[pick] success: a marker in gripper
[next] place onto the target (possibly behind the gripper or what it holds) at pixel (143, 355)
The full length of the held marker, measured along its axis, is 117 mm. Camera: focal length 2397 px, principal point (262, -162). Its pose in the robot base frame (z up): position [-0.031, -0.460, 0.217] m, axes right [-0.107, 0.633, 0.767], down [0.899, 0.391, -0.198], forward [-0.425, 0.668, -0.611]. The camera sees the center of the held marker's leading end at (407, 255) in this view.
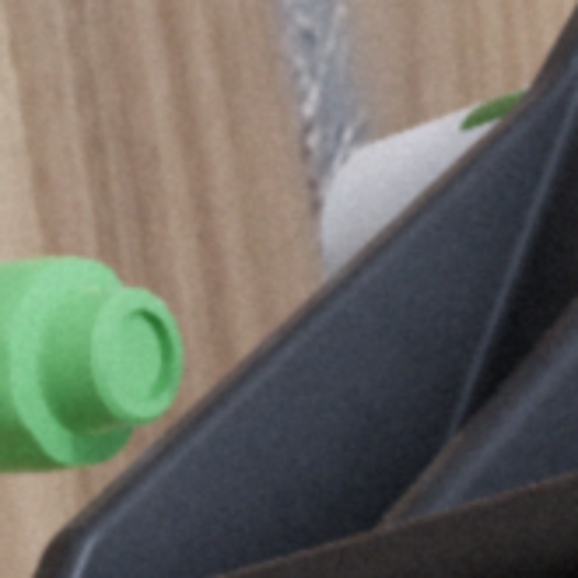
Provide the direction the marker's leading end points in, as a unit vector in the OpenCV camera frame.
[-0.60, 0.33, 0.73]
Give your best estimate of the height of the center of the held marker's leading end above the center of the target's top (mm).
23.4
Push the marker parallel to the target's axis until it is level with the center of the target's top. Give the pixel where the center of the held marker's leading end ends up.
(172, 282)
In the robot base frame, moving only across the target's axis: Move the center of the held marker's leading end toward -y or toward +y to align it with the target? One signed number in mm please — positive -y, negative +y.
2.3
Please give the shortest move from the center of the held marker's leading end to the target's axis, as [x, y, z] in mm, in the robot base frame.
[6.4, -2.3, 0.0]
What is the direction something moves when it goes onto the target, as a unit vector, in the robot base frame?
[0.00, 0.00, -1.00]
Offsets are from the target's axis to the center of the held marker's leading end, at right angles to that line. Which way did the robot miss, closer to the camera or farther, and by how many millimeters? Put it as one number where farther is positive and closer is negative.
+4.2 mm
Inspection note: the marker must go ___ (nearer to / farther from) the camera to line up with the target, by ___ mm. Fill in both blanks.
Nearer to, 4.2 mm
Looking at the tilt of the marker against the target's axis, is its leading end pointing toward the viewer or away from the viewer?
away
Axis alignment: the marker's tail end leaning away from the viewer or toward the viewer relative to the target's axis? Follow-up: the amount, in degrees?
12 degrees toward
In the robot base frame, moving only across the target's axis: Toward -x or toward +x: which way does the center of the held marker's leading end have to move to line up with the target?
+x
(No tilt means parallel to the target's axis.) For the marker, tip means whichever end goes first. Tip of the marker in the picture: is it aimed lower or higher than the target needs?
lower
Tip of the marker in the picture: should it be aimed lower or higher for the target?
higher
